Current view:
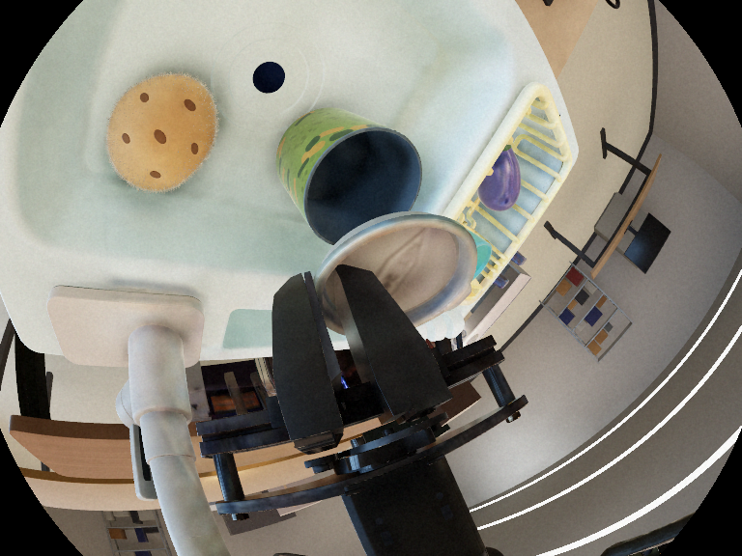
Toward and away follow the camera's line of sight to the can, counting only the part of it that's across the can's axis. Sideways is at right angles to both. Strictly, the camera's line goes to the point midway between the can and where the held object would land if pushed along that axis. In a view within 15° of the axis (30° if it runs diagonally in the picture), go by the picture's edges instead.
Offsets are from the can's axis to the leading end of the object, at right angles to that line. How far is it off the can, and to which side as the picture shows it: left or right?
16.6 mm to the left
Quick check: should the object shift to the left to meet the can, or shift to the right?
It should shift to the right.
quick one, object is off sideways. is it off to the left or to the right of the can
to the left
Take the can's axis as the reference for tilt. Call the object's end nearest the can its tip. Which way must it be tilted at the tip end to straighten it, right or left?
left
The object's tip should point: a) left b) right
a
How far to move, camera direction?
4.4 mm toward the camera.
